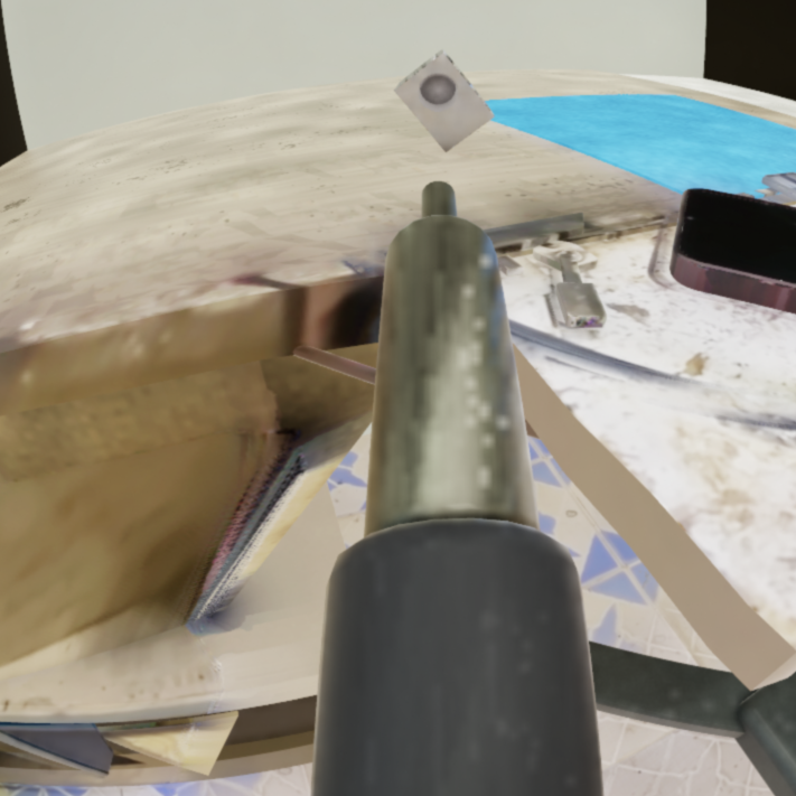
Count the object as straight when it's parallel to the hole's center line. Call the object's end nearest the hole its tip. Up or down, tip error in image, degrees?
Up 12°
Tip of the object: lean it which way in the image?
Right
